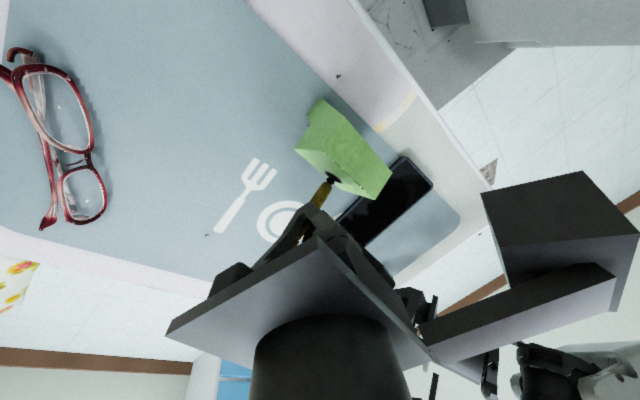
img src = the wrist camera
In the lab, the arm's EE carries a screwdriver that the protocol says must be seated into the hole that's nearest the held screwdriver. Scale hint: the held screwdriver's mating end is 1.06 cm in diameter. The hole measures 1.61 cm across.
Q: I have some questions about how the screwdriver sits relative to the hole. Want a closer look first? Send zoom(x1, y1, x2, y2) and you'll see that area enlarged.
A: zoom(280, 140, 380, 240)
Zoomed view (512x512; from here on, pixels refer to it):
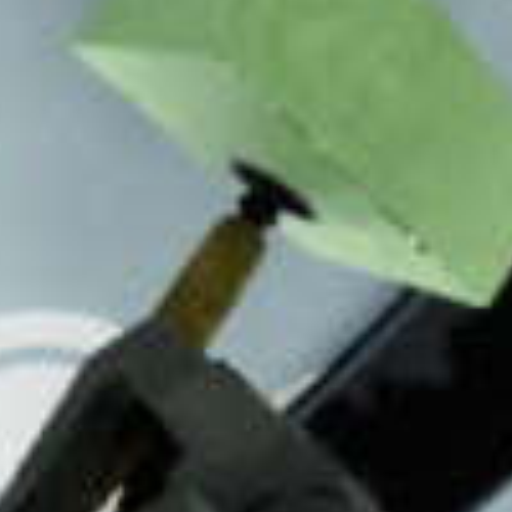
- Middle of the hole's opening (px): (272, 191)
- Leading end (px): (261, 205)
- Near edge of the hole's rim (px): (278, 181)
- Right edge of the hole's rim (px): (312, 218)
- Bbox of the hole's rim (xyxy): [232, 162, 313, 218]
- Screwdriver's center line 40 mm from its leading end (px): (144, 384)
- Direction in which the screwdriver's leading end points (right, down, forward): [0.49, -0.75, 0.45]
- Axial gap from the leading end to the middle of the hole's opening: 1 mm
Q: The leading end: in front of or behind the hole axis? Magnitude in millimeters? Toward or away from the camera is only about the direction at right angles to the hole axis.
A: Unclear from this view: probably between 3 mm in front and 13 mm behind. I'd look again from closer, or from another side.
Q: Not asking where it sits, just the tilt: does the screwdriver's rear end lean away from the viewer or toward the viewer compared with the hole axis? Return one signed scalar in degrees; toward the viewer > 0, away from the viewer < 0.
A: 21
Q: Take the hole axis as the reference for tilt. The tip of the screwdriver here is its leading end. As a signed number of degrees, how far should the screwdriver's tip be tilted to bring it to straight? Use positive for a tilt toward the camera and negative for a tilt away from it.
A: +21°
